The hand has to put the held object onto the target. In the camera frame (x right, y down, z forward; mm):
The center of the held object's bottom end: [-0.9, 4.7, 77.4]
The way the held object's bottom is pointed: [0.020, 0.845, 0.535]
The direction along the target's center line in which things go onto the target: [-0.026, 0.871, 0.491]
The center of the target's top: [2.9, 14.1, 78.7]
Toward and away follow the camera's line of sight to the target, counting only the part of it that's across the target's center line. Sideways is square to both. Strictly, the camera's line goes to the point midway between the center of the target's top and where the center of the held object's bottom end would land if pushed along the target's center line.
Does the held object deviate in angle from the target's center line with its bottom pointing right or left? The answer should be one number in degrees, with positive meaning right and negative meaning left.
3

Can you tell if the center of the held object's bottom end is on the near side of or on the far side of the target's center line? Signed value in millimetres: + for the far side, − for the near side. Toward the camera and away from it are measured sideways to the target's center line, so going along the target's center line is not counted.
3.4

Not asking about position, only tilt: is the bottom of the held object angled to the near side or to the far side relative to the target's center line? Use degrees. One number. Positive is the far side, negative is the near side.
3

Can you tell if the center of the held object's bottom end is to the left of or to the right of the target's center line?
Left
